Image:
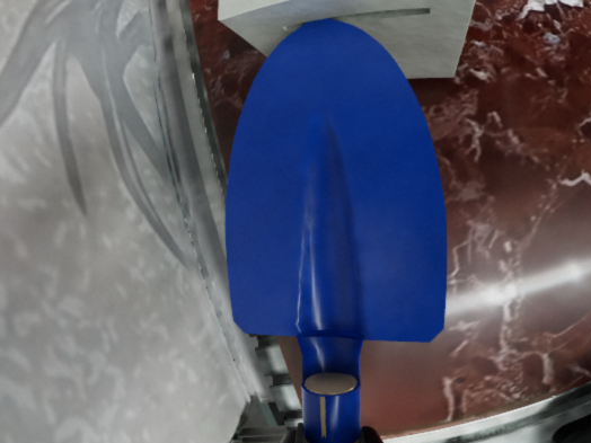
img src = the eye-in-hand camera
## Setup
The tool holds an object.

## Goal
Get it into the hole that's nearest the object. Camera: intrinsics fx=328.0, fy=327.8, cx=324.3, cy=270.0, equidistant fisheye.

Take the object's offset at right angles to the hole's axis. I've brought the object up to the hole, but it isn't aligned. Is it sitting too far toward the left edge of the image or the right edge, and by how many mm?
The left edge, 11.3 mm
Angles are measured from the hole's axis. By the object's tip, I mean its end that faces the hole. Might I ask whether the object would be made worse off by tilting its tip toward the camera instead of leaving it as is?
No
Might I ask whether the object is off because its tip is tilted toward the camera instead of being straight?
No
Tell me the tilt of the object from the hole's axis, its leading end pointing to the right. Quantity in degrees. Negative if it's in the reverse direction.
1
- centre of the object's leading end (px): (318, 20)
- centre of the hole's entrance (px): (355, 18)
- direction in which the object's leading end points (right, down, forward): [-0.04, -0.99, -0.12]
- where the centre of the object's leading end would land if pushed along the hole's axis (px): (318, 16)
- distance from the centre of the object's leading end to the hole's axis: 11.6 mm
